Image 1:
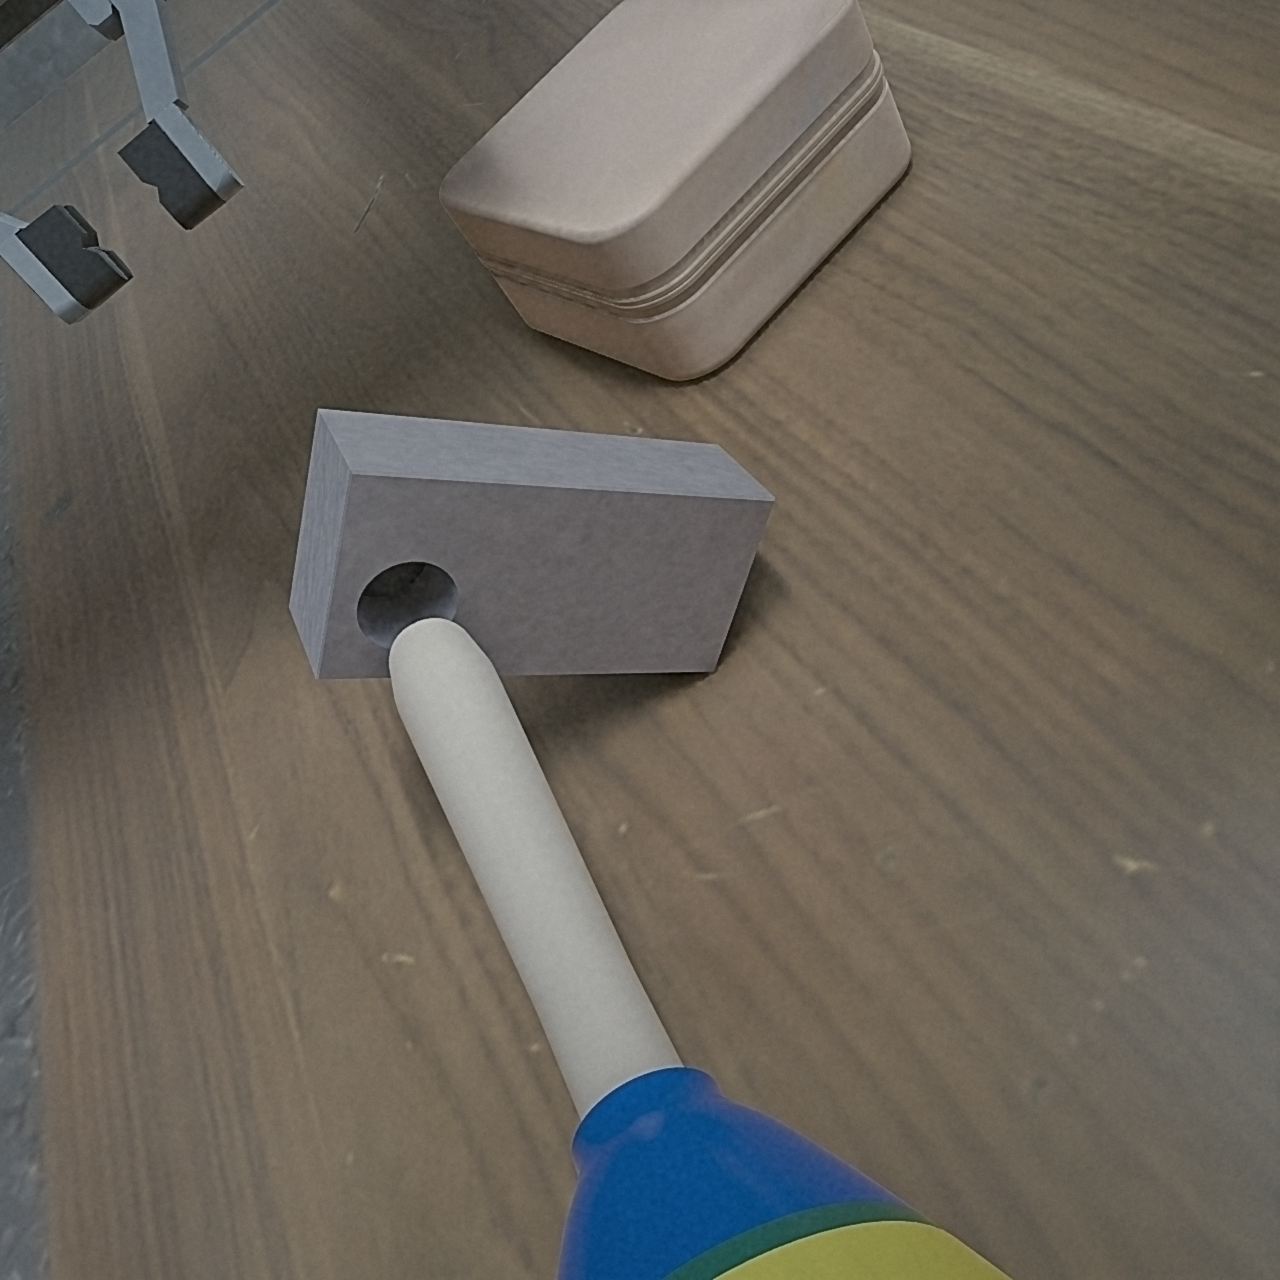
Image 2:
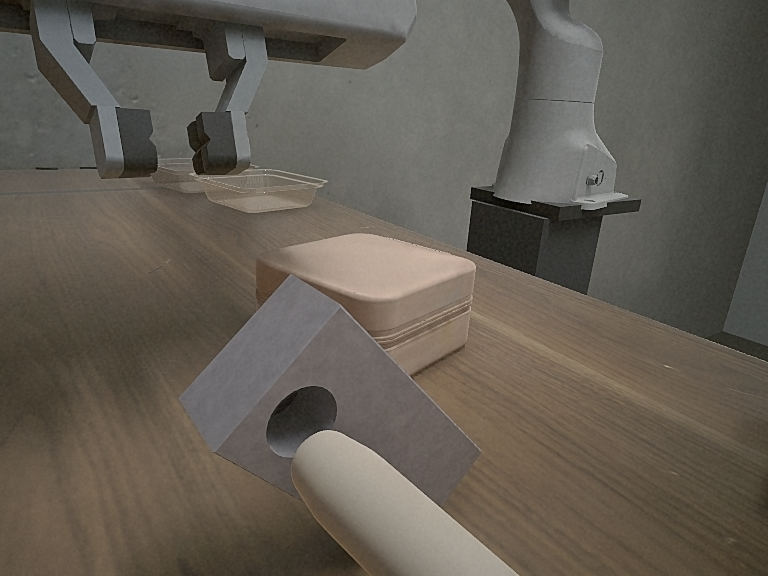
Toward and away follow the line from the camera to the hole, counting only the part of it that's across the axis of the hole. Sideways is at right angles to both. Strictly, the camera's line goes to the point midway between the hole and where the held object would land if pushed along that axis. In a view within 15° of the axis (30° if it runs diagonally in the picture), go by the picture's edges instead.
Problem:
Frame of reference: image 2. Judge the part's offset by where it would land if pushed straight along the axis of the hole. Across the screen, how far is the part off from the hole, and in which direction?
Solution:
3.1 mm to the left
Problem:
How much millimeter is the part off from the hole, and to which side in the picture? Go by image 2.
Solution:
3.1 mm to the left
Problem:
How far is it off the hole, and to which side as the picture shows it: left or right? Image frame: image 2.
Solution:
3.1 mm to the left
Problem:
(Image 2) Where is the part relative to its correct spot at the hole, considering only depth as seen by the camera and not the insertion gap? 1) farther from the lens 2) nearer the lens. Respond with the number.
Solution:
1
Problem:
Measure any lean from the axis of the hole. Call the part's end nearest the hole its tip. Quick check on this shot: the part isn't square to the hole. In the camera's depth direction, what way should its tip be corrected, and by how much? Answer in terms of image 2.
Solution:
Toward the camera, 4.8°
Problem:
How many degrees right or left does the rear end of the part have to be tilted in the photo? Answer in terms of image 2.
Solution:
3.3° left.
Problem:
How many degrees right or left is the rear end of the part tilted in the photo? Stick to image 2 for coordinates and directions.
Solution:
3.3° right.
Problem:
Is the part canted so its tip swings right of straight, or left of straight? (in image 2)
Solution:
Left
